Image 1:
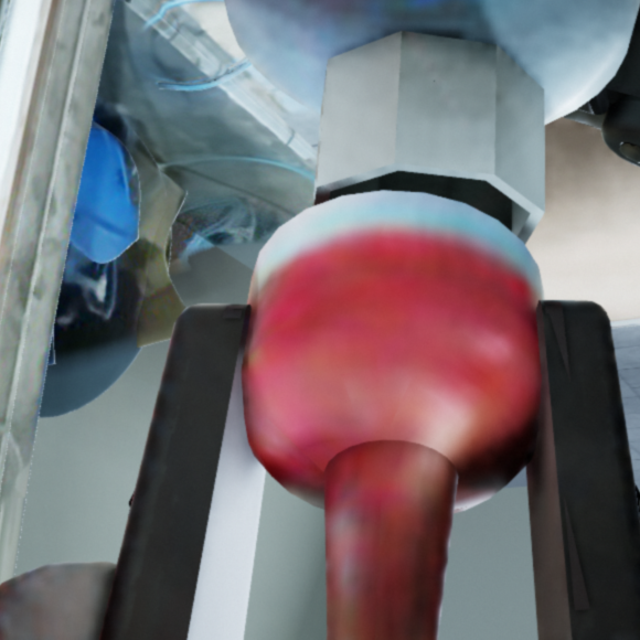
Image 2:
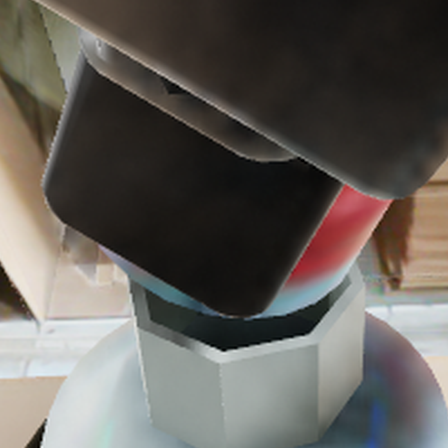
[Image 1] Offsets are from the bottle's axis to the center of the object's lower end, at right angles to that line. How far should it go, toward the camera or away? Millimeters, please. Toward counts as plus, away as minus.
+2.8 mm
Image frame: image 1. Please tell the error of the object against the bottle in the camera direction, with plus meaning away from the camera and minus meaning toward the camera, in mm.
+2.8 mm
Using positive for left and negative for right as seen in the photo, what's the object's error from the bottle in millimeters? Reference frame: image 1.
+2.4 mm
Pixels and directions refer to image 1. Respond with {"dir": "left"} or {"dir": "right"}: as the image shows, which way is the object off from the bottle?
{"dir": "left"}
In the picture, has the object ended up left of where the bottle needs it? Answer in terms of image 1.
Yes
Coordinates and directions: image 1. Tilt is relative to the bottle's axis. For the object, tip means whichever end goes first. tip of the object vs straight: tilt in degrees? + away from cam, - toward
+23°
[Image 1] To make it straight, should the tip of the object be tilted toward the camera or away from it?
The tip should be tilted 23° toward the camera.
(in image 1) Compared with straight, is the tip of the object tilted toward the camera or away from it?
The tip is tilted 23° away from the camera.
